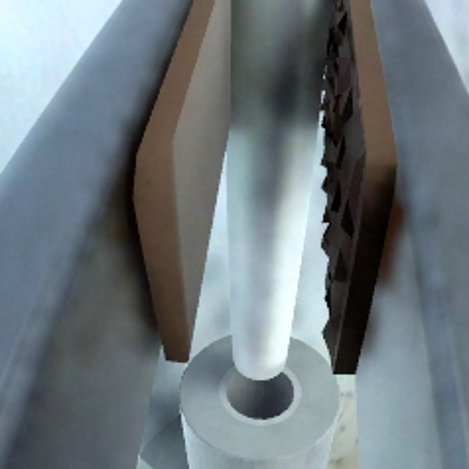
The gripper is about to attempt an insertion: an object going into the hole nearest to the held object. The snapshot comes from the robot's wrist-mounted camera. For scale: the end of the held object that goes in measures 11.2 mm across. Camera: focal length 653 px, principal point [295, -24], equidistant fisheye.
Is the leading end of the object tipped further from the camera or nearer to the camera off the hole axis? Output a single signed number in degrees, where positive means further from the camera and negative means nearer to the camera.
1
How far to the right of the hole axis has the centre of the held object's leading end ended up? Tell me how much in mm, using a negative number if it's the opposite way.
-0.4
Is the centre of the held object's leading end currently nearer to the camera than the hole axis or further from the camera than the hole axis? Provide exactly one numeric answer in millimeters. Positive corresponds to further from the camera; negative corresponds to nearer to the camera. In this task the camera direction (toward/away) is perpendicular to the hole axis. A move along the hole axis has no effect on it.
2.4
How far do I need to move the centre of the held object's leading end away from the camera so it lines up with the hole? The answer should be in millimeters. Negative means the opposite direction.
-2.4
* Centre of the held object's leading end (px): [259, 362]
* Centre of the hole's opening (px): [260, 391]
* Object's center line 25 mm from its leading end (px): [263, 283]
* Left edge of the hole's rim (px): [225, 389]
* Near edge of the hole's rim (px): [259, 419]
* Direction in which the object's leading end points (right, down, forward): [-0.06, 0.91, 0.40]
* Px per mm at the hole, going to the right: 5.1
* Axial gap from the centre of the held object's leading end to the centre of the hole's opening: 7.4 mm
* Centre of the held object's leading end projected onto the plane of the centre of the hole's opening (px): [258, 381]
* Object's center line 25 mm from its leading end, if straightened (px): [262, 280]
